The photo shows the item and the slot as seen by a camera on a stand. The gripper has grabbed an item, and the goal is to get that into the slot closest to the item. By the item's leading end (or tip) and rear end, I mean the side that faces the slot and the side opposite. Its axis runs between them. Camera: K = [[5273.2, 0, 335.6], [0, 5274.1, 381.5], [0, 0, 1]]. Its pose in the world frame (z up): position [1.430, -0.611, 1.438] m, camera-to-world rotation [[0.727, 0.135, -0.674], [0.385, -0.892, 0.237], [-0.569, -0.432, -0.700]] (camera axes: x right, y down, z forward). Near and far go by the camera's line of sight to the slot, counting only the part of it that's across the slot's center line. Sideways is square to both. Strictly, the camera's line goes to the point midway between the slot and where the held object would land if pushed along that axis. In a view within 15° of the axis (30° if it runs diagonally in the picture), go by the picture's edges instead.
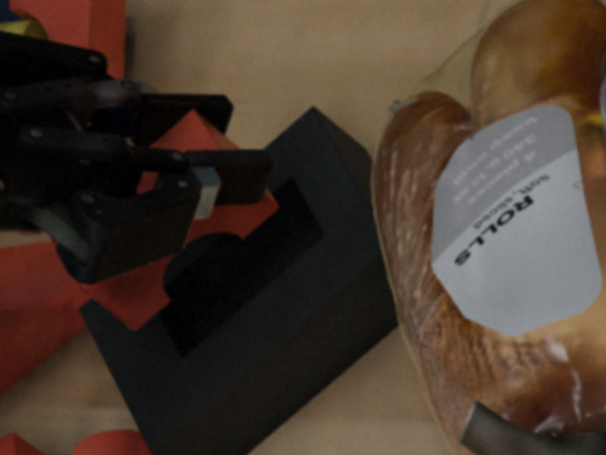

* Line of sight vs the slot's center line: 47°
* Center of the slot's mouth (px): (236, 267)

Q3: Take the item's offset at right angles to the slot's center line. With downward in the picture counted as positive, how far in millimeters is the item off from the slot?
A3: +3 mm
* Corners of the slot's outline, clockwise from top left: (150, 298), (292, 176), (325, 235), (181, 359)
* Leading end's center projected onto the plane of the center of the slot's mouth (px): (231, 274)

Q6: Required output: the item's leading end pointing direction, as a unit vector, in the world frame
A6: [-0.07, -0.01, -1.00]
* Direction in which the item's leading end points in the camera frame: [0.51, 0.43, 0.75]

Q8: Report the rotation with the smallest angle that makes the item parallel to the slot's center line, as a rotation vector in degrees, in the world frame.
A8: [1, -4, 0]

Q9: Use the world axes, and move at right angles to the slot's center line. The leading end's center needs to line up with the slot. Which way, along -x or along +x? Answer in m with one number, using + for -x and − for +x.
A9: -0.001

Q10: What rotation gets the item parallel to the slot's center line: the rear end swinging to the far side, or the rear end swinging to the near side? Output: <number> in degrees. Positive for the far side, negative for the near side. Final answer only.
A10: 4

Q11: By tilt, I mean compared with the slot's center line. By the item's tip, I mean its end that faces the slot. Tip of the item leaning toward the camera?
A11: No
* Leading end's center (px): (189, 241)

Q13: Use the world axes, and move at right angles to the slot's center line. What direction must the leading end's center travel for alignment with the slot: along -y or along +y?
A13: +y

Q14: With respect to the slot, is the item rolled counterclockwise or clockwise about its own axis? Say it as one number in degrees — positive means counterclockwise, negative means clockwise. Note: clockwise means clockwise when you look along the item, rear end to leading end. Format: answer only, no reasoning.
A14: 3

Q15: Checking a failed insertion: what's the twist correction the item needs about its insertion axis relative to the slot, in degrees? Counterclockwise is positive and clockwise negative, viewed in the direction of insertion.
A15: -3°

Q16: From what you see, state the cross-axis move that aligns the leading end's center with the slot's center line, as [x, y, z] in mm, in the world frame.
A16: [1.1, 3.1, 0.0]
